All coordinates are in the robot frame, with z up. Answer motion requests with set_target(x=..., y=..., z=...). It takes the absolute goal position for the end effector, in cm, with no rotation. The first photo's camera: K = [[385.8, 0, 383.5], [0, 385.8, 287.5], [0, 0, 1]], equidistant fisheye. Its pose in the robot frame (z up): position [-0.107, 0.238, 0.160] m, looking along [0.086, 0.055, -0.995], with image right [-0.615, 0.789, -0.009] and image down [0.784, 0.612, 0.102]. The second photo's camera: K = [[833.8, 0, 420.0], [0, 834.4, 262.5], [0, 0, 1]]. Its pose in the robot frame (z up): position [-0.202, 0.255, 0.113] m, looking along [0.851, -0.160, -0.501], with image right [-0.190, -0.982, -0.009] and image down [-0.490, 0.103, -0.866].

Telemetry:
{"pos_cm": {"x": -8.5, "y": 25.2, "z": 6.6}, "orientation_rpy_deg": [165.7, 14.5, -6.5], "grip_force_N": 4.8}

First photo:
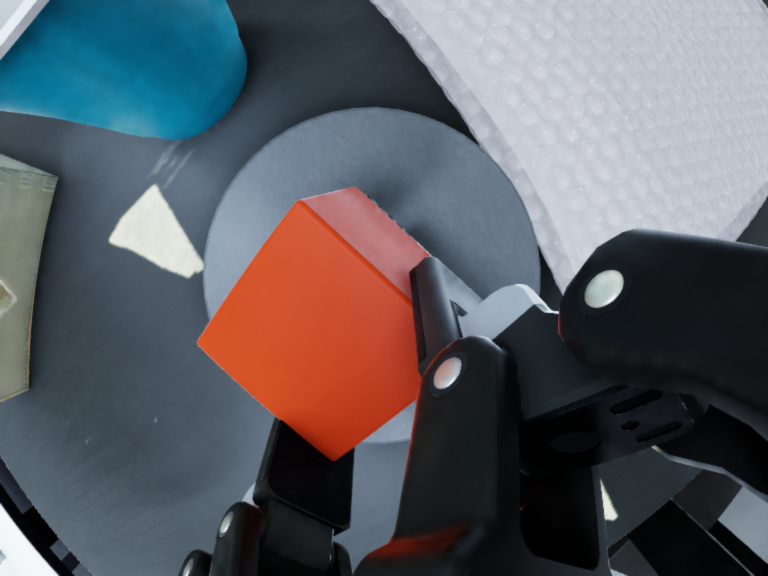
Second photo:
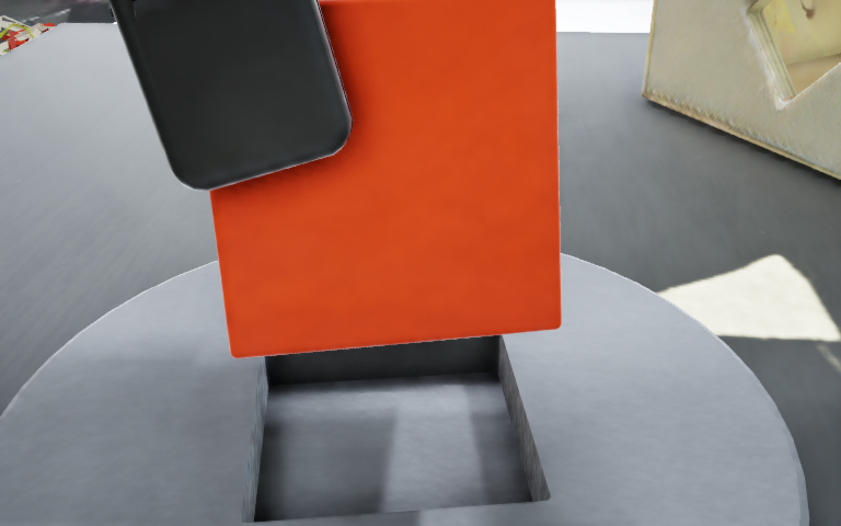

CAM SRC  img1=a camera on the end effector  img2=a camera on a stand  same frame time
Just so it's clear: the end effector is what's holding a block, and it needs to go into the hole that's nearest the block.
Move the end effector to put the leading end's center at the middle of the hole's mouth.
set_target(x=-8.5, y=25.3, z=4.4)
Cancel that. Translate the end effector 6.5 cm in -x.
set_target(x=-15.0, y=25.2, z=6.6)
